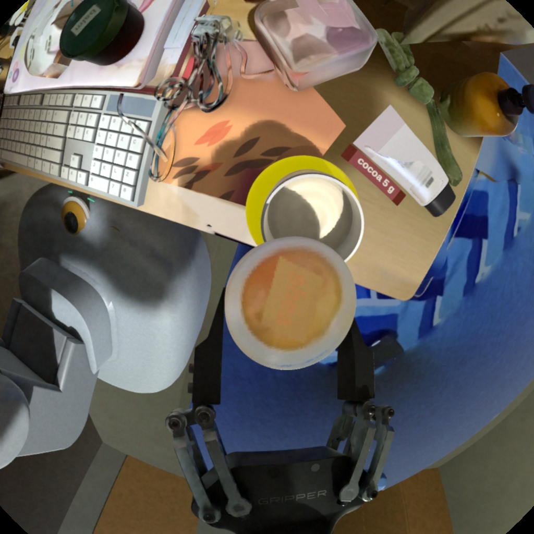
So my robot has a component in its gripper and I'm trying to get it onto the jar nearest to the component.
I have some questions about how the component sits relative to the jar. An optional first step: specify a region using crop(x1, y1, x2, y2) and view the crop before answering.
crop(190, 110, 470, 390)
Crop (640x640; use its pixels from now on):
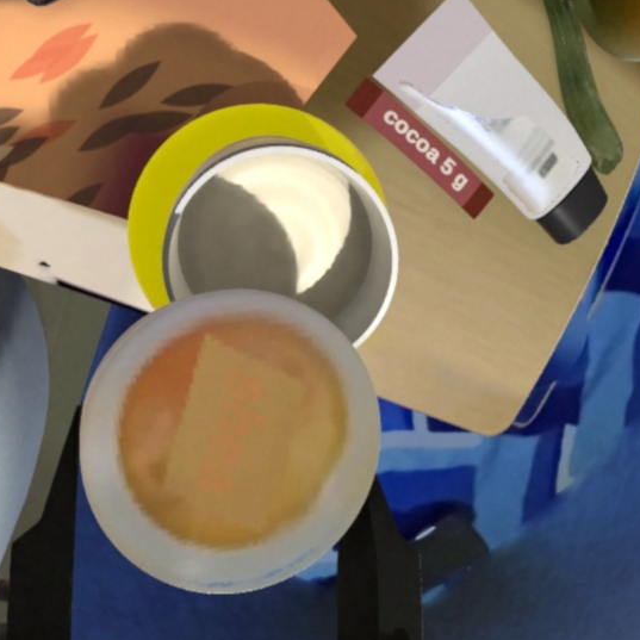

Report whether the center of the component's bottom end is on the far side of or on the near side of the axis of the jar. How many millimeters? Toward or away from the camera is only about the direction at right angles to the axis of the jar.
Far side, 33 mm

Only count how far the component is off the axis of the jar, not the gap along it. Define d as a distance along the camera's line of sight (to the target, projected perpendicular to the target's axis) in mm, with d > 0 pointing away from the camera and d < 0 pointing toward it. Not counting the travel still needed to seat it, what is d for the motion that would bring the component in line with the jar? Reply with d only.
-33

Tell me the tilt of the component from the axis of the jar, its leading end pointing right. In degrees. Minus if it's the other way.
-18

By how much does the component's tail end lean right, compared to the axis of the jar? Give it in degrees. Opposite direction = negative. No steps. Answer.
+18

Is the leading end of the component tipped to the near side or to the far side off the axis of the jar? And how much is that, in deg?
Far side, 19°

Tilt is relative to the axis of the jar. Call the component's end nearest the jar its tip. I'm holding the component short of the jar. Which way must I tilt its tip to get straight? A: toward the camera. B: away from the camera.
A

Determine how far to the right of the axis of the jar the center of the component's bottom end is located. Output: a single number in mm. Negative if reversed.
-17

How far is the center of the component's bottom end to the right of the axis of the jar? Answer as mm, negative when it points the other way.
-17

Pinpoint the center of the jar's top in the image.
(282, 267)

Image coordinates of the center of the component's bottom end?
(224, 436)

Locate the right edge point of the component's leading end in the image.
(352, 418)

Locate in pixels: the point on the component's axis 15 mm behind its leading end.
(242, 450)

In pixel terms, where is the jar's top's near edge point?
(272, 146)

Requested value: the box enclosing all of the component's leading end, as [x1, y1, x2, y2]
[80, 292, 352, 567]

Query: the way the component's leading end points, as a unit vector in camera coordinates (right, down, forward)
[-0.18, -0.07, 0.98]

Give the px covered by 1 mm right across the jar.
3.9

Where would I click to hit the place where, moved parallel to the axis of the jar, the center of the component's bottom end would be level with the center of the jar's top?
(226, 388)

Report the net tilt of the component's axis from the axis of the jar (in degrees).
26°
